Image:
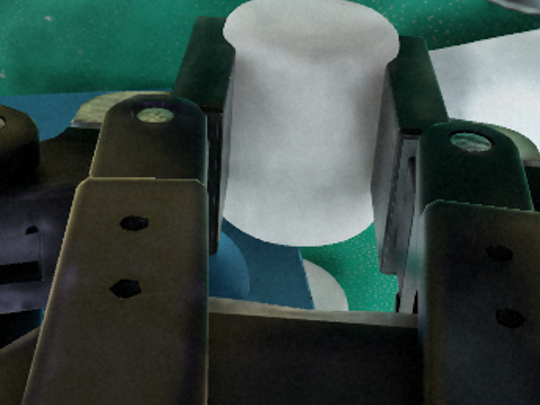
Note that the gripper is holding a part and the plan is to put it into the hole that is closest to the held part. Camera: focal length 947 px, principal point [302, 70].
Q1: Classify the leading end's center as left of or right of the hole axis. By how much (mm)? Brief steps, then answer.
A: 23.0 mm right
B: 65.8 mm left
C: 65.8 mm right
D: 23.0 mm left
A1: Leading end at [295, 202], hole at [147, 280]
Gap along the axis ≈ 4.3 mm
Pushed straight in, it lands at [293, 221]
Its miss has a component of 143.1 px right
Scale that way ≈ 6.22 px/mm
Offset = 143.1 / 6.22 = 23.0 mm
So: A
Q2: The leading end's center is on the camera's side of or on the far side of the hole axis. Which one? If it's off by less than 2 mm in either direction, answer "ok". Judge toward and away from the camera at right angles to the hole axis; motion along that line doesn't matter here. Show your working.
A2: Leading end at [295, 202], hole at [147, 280]
Gap along the axis ≈ 4.3 mm
Pushed straight in, it lands at [293, 221]
Its miss has a component of 64.1 px away from the camera
Scale that way ≈ 4.49 px/mm
Offset = 64.1 / 4.49 = 14.3 mm
So: Far side
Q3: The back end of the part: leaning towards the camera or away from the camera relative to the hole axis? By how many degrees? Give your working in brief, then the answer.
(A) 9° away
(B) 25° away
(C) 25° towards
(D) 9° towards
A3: If it were straight, the part would be seen about 48° from end-on
It's seen about 57° from end-on
Its back end leans 57 - 48 = 9° away from the camera, so its leading end points towards the camera
So: A
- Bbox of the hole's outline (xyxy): [41, 210, 249, 364]
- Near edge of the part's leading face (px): [299, 252]
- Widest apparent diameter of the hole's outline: 208 px
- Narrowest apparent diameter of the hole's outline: 153 px
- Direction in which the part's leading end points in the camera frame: [-0.08, 0.90, 0.42]
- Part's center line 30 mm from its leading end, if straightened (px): [311, 51]
